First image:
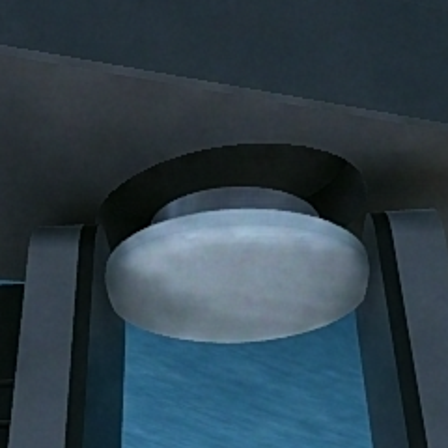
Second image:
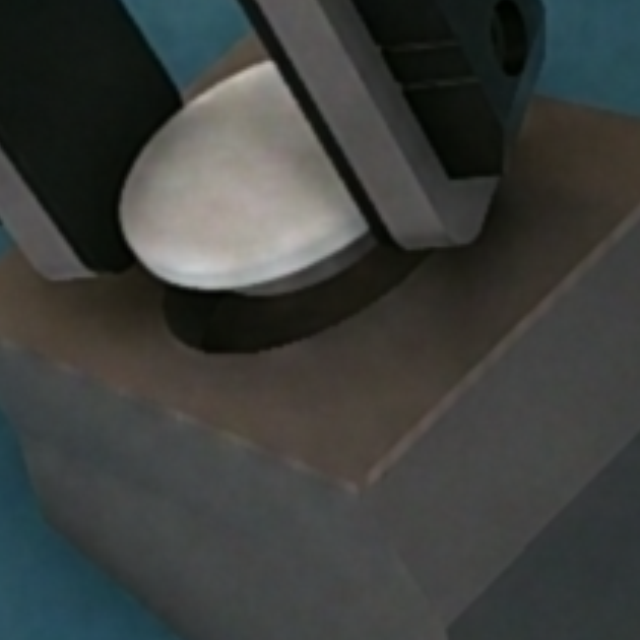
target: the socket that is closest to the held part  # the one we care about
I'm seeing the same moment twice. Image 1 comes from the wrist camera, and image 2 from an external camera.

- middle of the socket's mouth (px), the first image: (231, 215)
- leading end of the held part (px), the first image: (234, 229)
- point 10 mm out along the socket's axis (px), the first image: (243, 297)
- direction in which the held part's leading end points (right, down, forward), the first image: [-0.03, -0.90, 0.44]
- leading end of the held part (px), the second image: (305, 220)
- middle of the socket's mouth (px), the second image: (315, 235)
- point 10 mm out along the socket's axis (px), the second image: (262, 149)
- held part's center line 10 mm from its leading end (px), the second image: (260, 135)
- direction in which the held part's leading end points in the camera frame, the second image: [0.38, 0.72, 0.58]
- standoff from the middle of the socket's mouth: 0.0017 m
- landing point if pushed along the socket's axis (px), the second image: (314, 234)
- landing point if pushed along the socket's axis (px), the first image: (232, 215)

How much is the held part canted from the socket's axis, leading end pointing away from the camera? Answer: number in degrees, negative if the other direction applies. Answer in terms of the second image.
+4

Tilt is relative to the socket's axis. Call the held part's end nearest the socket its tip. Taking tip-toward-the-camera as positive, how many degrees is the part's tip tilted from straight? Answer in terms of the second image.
-4 degrees

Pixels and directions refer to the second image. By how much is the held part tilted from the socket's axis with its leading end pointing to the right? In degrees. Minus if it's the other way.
-3

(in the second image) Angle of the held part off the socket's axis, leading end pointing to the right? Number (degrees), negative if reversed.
-3

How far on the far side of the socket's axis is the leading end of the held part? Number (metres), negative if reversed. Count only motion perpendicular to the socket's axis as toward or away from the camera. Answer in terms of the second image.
+0.0001

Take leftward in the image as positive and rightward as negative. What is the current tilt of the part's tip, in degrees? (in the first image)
-5°

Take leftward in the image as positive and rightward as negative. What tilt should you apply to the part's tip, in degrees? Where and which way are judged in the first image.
5°

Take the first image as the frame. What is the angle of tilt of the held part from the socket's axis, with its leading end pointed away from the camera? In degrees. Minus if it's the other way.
+2
